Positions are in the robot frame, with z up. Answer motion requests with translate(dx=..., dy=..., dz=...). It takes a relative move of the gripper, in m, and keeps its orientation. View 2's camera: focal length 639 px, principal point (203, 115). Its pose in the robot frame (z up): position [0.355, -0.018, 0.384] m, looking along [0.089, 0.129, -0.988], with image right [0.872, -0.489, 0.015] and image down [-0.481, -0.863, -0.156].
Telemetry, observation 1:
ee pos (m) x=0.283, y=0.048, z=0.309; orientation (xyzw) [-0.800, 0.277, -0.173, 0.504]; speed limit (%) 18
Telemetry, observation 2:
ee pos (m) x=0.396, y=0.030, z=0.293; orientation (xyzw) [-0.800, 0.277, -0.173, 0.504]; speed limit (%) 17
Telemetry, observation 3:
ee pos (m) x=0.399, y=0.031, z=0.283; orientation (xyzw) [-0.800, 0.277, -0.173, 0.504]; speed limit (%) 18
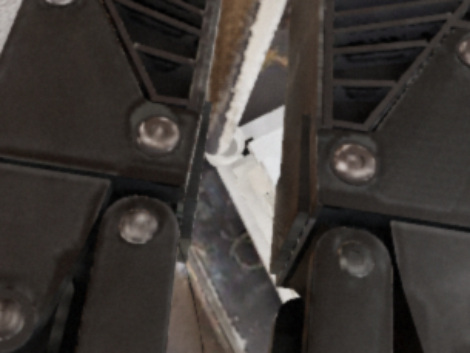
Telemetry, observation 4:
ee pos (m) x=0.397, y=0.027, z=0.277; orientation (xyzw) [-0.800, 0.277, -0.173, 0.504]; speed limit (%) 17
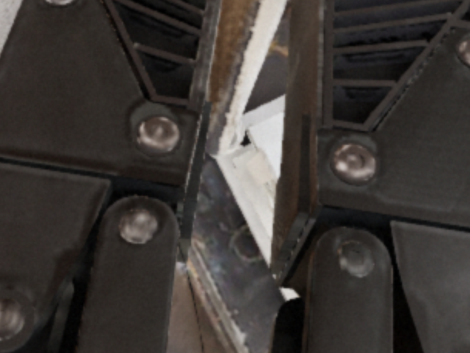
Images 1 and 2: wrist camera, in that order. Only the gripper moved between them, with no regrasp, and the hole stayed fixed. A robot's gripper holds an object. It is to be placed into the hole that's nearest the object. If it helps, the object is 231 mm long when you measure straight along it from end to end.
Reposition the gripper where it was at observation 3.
translate(dx=0.002, dy=0.004, dz=0.006)
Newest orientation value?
[-0.800, 0.277, -0.173, 0.504]
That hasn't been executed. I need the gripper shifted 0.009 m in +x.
translate(dx=0.009, dy=0.000, dz=0.000)
